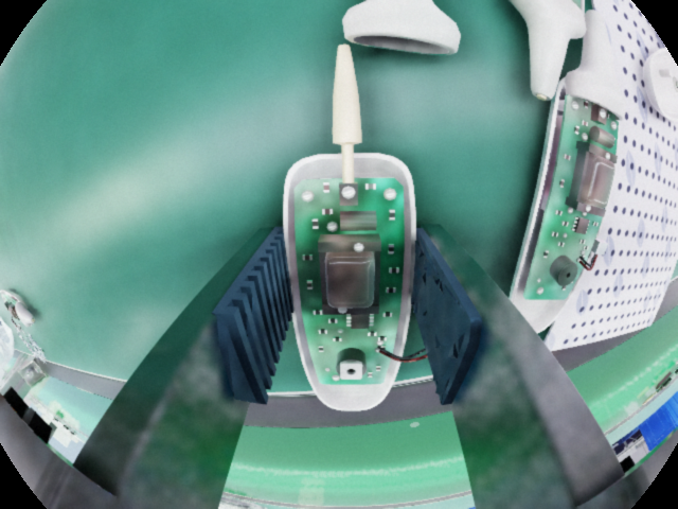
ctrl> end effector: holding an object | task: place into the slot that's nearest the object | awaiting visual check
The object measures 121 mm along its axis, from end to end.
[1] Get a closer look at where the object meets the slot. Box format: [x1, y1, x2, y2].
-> [240, 0, 550, 310]
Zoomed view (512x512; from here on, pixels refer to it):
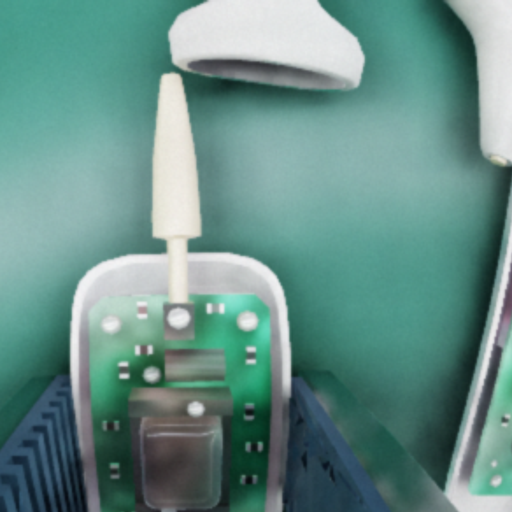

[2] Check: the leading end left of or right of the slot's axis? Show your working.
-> Leading end at [171, 76], slot at [267, 73]
Gap along the axis ≈ 0.9 mm
Pushed straight in, it lands at [171, 71]
Its miss has a component of 96.4 px left
Scale that way ≈ 7.24 px/mm
Offset = 96.4 / 7.24 = 13.3 mm
Answer: left

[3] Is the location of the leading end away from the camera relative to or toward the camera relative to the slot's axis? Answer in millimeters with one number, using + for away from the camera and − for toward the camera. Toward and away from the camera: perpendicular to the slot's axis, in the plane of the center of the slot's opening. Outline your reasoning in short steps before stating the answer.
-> Leading end at [171, 76], slot at [267, 73]
Gap along the axis ≈ 0.9 mm
Pushed straight in, it lands at [171, 71]
Its miss has a component of 5.1 px away from the camera
Scale that way ≈ 2.06 px/mm
Offset = 5.1 / 2.06 = 2.5 mm
Answer: +2.5

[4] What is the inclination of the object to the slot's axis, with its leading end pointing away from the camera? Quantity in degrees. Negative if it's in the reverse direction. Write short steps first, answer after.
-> If it were straight, the object would be seen about 73° from end-on
It's seen about 67° from end-on
Its back end leans 73 - 67 = 6° toward the camera, so its leading end points away from the camera
Answer: +6

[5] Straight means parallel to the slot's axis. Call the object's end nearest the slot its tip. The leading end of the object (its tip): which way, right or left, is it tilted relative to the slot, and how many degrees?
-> Left, 5°

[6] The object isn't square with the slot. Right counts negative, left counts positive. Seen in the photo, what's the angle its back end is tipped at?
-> -5°

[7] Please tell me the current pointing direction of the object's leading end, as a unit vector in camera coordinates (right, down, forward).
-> [-0.03, -0.93, -0.36]

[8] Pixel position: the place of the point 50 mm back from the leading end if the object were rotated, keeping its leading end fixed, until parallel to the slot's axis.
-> [154, 394]
